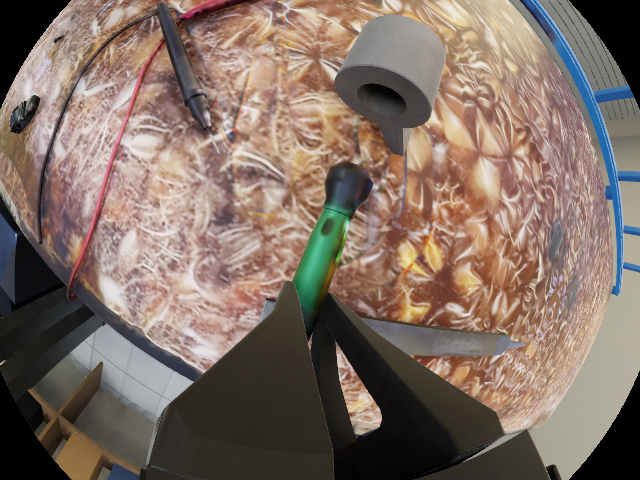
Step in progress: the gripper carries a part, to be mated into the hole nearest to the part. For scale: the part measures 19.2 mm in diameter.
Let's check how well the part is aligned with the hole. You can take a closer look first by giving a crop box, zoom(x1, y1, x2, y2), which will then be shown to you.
zoom(230, 80, 520, 370)
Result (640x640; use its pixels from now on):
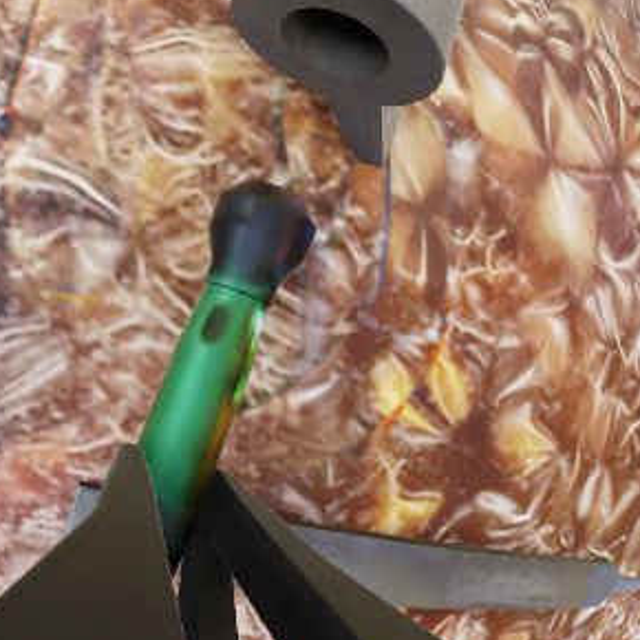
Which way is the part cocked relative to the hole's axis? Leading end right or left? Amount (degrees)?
2 degrees left
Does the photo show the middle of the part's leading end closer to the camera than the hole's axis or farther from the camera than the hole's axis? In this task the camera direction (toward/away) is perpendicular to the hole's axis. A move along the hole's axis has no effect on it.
farther
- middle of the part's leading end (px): (273, 195)
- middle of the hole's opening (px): (334, 45)
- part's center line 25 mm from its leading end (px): (227, 321)
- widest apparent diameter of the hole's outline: 116 px
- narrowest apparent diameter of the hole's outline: 60 px
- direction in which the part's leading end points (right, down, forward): [0.35, -0.94, -0.04]
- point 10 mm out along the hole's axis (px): (318, 84)
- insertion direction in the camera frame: [0.38, -0.92, -0.05]
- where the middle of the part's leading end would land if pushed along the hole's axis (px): (330, 57)
